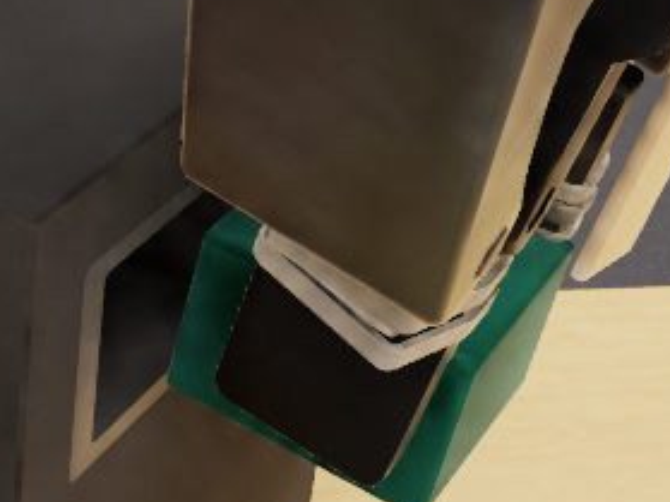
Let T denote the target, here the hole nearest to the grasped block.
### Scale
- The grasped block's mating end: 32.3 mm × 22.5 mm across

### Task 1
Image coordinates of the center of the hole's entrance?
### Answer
[177, 290]
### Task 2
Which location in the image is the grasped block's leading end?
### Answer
[251, 248]
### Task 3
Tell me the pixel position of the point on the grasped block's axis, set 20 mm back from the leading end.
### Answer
[398, 322]
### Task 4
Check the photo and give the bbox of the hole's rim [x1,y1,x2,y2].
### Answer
[90, 146, 257, 445]
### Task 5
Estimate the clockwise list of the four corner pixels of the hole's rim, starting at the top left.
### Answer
[105, 274], [257, 146], [237, 303], [90, 445]
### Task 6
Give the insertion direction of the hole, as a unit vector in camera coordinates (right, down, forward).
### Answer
[-0.92, -0.32, 0.24]
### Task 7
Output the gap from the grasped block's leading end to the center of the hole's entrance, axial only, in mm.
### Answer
3.9
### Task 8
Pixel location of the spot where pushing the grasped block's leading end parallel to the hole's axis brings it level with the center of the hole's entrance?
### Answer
[222, 237]
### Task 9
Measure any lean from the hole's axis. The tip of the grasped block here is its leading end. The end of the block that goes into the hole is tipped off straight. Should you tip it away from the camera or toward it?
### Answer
away
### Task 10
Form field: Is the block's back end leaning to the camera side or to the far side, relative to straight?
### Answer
The back end leans 4.1° to the far side.
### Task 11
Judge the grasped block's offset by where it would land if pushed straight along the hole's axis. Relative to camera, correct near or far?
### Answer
Near
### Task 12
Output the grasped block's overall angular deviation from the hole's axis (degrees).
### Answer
6.7
